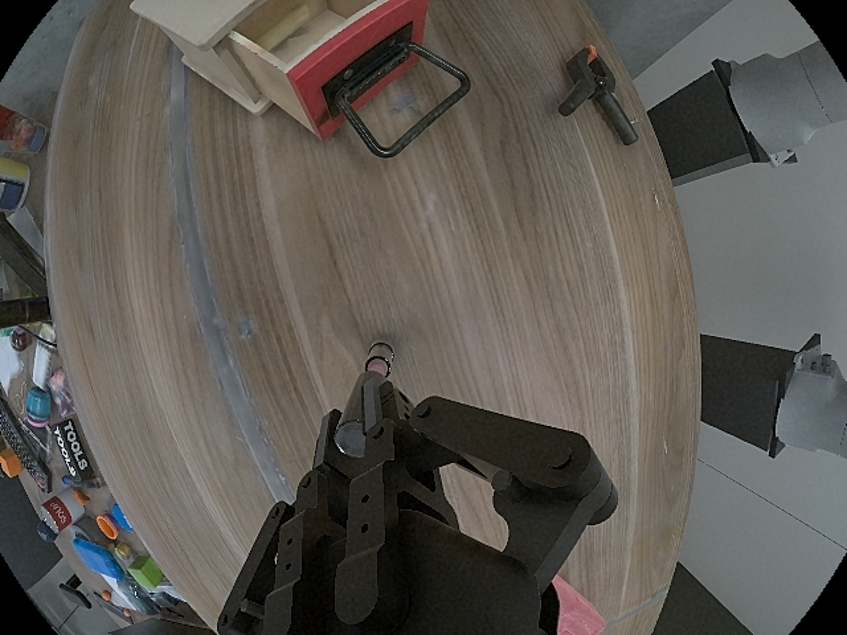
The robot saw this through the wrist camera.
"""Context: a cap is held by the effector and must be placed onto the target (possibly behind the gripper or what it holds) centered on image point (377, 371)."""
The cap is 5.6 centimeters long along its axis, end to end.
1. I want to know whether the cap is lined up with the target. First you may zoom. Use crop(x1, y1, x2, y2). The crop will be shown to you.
crop(290, 300, 430, 440)
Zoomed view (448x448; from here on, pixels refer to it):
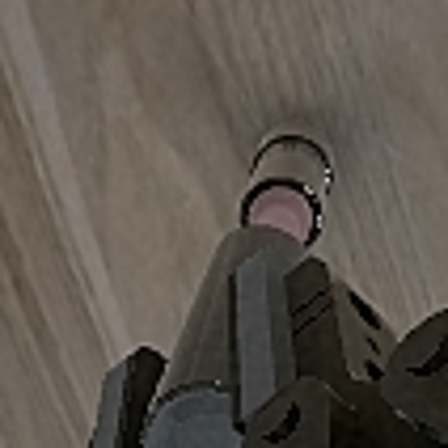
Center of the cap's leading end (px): x=262, y=275
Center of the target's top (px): x=278, y=227
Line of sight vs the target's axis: 15°
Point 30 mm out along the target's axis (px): x=267, y=274
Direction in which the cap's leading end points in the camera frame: [-0.04, -0.19, 0.98]
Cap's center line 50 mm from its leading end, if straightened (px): x=233, y=387
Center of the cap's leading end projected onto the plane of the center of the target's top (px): x=267, y=254
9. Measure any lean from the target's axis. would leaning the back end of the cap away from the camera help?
no
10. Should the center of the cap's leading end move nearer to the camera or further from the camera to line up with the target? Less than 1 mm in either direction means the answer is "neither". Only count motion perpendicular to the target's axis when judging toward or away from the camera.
Nearer
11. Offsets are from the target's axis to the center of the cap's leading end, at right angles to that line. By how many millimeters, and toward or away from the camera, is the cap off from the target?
6 mm away from the camera.
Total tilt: 6°
